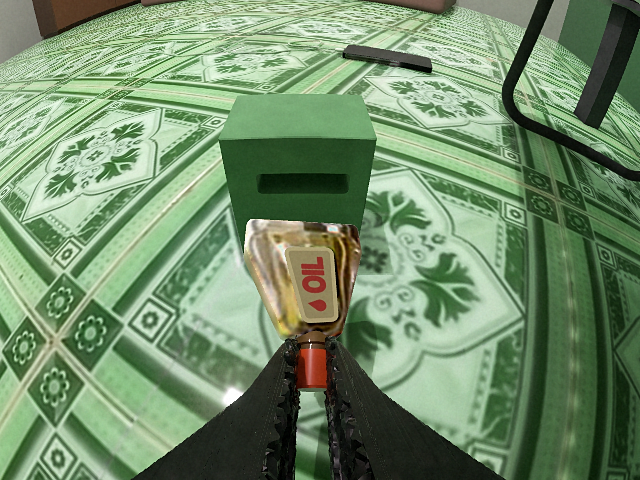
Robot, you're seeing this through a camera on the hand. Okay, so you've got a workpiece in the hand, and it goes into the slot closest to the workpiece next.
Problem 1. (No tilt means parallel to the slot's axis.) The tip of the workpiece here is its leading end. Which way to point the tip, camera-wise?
Away from the camera.

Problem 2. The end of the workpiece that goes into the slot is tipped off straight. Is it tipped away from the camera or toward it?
toward

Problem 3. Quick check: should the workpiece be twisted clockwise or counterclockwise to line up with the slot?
counterclockwise

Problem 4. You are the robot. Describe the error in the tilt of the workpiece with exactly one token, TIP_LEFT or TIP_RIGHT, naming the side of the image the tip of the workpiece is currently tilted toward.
TIP_LEFT

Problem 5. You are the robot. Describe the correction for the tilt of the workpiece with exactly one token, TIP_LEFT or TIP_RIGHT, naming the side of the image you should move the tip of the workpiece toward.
TIP_RIGHT

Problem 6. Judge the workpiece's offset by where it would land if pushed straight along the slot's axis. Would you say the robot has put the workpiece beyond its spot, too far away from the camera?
No

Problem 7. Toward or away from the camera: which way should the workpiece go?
Away from the camera

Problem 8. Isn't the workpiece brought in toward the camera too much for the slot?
Yes

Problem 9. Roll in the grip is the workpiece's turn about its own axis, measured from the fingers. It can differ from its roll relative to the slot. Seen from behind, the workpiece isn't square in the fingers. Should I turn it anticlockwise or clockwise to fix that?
anticlockwise

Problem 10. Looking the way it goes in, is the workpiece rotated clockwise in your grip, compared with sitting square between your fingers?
Yes

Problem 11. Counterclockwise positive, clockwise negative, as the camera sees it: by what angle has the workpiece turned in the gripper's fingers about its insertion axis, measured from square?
-12°
